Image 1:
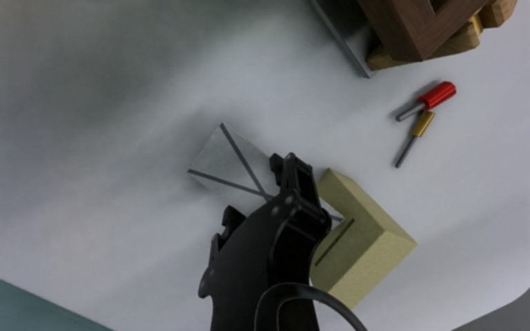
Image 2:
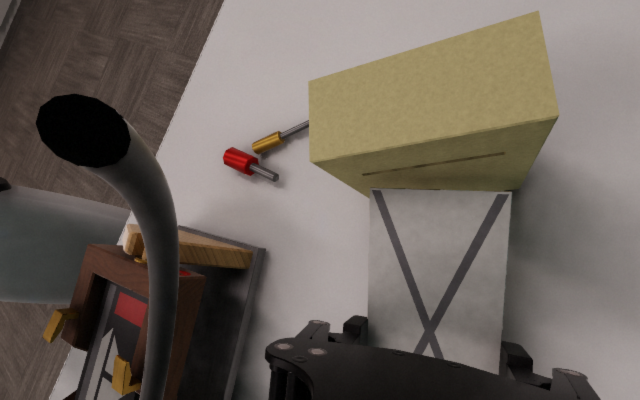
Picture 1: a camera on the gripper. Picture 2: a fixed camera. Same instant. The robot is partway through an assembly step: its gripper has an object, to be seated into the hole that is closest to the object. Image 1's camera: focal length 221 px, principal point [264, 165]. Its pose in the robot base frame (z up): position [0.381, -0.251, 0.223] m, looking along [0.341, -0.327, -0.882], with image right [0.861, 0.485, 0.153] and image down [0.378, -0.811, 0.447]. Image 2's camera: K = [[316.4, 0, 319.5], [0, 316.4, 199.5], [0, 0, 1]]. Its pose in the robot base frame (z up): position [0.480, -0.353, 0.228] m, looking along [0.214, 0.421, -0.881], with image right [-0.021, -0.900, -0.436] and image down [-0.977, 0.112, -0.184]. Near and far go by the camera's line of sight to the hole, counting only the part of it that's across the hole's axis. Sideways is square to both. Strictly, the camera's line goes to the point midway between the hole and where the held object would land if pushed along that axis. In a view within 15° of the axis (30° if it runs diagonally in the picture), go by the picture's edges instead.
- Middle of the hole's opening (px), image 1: [333, 243]
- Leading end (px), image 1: [321, 238]
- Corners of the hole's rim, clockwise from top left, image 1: [352, 217], [355, 220], [315, 267], [314, 263]
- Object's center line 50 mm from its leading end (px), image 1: [277, 203]
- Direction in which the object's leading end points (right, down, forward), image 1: [0.78, 0.61, 0.12]
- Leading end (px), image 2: [435, 189]
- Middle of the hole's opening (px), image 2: [427, 165]
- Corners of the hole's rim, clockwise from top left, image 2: [361, 173], [506, 151], [505, 154], [363, 175]
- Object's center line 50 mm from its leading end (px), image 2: [430, 302]
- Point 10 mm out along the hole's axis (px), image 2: [429, 188]
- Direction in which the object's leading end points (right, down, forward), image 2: [0.00, -0.99, -0.12]
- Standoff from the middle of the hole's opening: 10 mm
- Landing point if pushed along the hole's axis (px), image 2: [433, 167]
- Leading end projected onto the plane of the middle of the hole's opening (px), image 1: [330, 241]

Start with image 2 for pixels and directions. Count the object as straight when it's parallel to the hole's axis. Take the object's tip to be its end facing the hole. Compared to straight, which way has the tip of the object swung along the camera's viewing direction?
Toward the camera

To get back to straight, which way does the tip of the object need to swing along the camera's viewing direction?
Away from the camera

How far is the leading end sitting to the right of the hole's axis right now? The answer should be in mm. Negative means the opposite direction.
2

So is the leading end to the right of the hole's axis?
Yes

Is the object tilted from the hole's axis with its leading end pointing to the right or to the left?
Right

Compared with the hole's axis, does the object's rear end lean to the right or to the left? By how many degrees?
Left, 8 degrees

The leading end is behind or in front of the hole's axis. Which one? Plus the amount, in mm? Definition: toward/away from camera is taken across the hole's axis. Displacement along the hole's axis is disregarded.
Behind, 4 mm

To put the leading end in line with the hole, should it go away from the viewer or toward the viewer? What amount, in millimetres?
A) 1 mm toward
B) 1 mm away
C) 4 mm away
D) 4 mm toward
D

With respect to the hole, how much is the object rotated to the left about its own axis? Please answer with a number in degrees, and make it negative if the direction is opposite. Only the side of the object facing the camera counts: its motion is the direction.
-5

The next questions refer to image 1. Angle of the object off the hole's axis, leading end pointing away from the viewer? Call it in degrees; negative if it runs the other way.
-9

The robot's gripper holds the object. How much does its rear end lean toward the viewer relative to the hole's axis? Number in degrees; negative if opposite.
-9

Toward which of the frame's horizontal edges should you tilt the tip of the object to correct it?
Toward the top edge

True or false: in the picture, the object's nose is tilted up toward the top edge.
False
